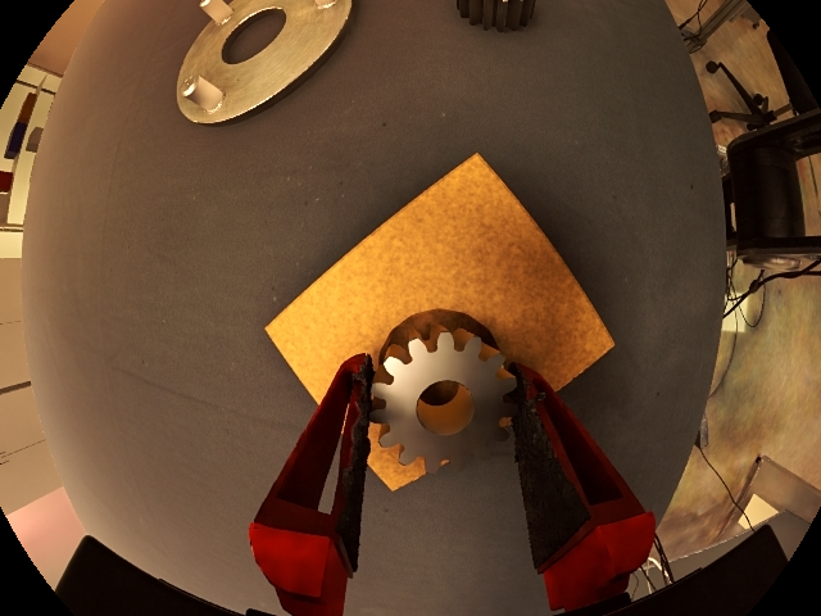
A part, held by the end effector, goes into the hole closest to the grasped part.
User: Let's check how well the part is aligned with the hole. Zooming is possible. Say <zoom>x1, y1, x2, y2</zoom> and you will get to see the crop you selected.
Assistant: <zoom>340, 260, 580, 500</zoom>
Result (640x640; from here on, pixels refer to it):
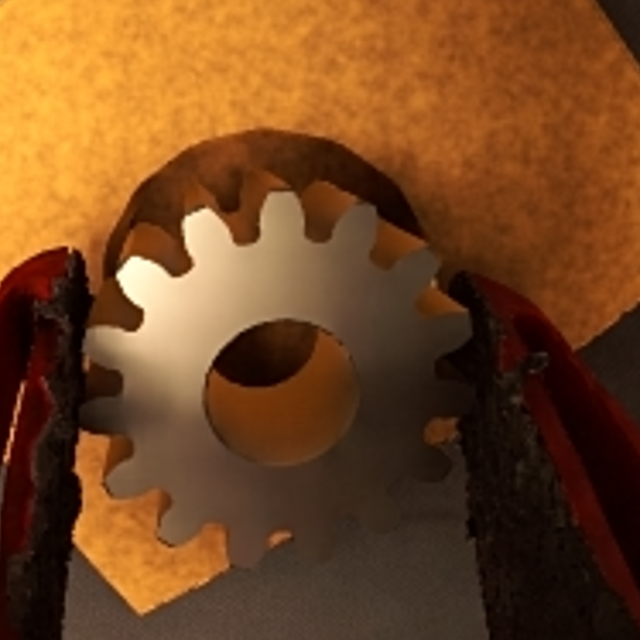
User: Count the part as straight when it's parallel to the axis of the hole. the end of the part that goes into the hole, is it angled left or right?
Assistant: left
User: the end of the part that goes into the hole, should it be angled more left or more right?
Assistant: right
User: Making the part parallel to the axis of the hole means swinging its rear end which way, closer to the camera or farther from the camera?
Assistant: Farther
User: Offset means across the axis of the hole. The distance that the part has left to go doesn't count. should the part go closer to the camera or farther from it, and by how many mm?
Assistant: closer to the camera, 3.2 mm
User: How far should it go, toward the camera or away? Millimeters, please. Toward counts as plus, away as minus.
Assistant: +3.2 mm
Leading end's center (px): (259, 331)
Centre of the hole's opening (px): (267, 299)
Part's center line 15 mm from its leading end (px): (271, 365)
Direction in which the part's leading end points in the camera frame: [-0.01, -0.02, 1.00]
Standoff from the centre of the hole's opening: 4.3 mm
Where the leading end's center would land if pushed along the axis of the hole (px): (261, 321)
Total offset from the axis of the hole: 3.3 mm
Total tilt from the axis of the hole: 10°
